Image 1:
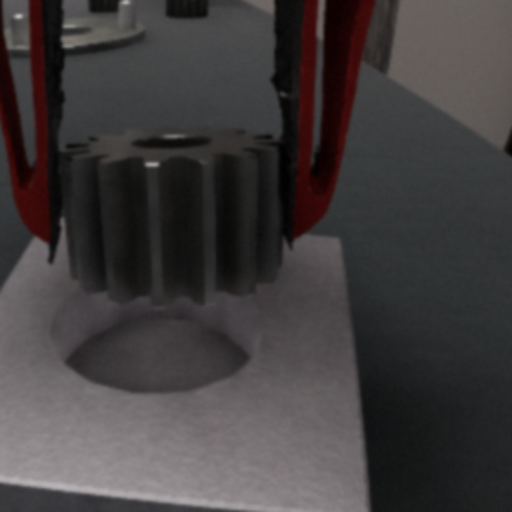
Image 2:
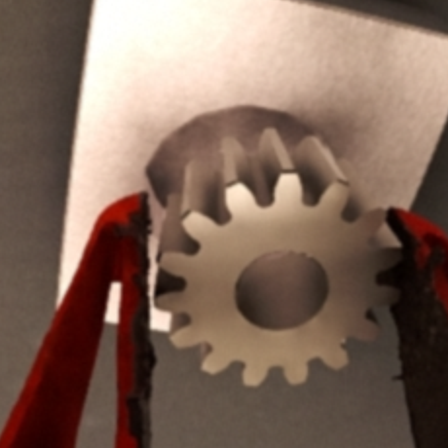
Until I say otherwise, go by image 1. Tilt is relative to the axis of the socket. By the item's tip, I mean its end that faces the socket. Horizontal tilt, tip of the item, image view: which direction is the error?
Right

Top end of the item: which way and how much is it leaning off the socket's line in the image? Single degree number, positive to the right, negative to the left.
-2°

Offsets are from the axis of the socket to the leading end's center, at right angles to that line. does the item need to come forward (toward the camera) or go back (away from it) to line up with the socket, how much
forward, 1.1 mm

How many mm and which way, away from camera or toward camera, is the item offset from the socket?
1.1 mm away from the camera.

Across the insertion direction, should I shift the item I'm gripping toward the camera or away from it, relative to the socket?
I should shift it toward the camera.

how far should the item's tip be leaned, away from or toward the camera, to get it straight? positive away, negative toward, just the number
+11°

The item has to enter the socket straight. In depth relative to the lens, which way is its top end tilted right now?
Away from the lens

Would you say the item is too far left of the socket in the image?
No

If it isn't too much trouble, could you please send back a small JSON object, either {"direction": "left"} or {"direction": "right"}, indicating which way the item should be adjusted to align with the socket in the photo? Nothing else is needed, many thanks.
{"direction": "left"}

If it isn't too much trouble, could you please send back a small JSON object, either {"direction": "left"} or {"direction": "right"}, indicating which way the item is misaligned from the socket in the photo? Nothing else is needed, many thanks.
{"direction": "right"}
